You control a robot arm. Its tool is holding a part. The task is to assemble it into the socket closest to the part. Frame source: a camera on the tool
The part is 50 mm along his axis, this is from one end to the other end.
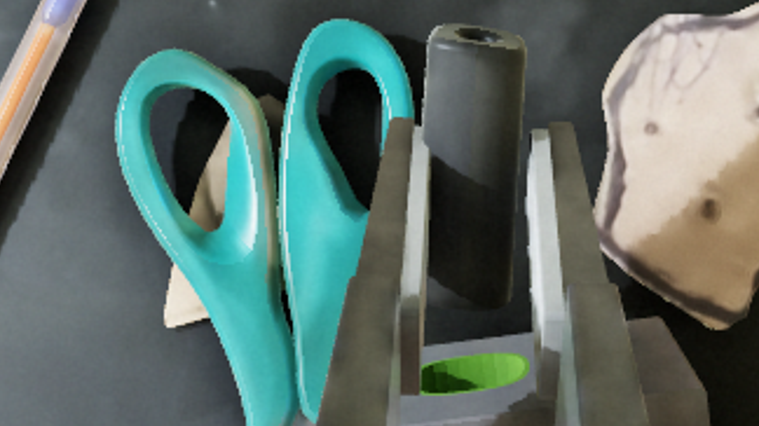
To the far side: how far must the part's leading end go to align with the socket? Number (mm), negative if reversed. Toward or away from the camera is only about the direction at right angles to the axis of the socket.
-6
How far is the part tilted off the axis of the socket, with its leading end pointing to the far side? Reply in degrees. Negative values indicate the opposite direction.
14
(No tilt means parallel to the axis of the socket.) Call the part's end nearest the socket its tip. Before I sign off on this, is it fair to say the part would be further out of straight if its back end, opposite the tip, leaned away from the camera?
No
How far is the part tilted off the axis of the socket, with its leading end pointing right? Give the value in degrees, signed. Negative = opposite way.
-11
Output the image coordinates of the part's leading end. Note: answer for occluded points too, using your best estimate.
(460, 289)
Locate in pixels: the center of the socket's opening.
(468, 373)
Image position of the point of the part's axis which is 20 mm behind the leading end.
(468, 190)
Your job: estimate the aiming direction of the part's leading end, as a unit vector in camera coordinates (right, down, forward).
[-0.07, 0.94, 0.33]
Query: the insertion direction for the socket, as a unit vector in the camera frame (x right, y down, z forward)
[0.13, 0.99, 0.10]
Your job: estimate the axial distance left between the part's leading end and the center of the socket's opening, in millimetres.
14 mm
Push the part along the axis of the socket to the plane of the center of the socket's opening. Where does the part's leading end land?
(470, 362)
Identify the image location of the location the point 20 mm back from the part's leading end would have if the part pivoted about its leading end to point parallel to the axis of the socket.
(446, 183)
